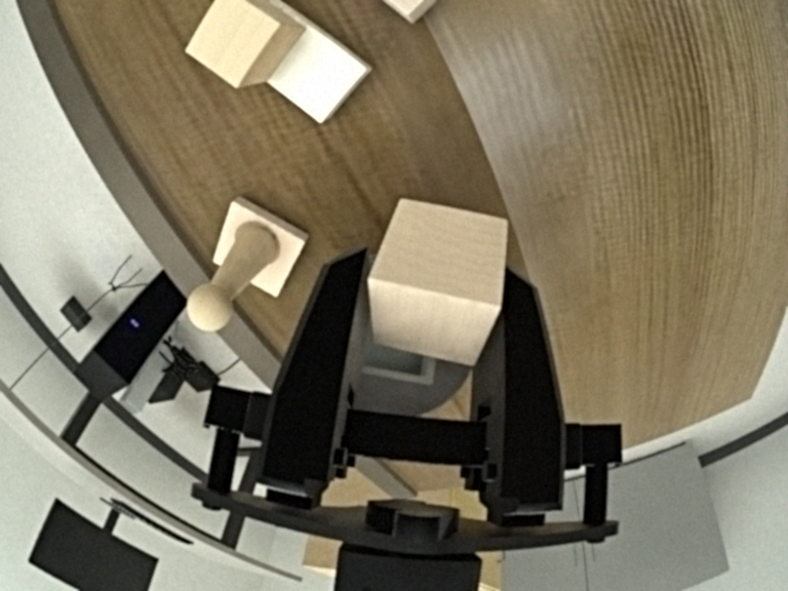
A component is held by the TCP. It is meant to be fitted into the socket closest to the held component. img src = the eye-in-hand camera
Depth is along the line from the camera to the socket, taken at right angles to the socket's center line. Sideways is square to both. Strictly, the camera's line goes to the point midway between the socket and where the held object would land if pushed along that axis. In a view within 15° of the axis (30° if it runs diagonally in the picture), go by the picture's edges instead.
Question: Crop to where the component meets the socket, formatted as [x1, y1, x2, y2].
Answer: [310, 210, 530, 430]
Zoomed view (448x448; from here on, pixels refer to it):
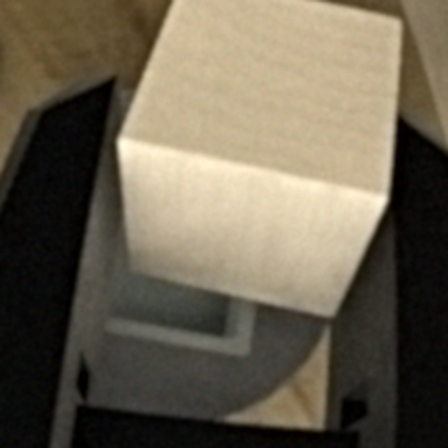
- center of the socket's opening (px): [167, 244]
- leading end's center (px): [251, 209]
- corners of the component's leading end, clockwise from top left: [180, 115], [358, 154], [333, 319], [128, 271]
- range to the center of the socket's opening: 13.0 cm
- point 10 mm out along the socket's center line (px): [171, 226]
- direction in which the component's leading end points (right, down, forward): [0.00, 0.58, 0.81]
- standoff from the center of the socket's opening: 29.1 mm
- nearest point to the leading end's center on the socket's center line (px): [183, 181]
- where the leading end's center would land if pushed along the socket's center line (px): [221, 266]
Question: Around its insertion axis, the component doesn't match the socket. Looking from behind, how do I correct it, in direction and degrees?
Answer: Counter-clockwise by 6°
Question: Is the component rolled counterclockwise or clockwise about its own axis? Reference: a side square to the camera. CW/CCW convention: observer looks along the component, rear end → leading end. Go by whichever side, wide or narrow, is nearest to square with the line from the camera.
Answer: clockwise
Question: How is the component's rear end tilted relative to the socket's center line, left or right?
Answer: left
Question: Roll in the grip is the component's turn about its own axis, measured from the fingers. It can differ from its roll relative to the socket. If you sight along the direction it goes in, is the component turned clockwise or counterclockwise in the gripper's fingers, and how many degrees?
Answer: Clockwise, 9 degrees
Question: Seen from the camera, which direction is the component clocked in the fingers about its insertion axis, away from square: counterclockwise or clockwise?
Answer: clockwise
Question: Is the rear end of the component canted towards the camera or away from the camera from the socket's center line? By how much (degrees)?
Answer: away, 10 degrees
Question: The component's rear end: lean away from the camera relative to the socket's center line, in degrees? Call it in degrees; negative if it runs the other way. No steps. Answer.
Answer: 10
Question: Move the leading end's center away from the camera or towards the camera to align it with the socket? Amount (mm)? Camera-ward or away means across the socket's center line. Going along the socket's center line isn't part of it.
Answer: away, 0.2 mm
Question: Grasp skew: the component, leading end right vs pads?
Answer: yes
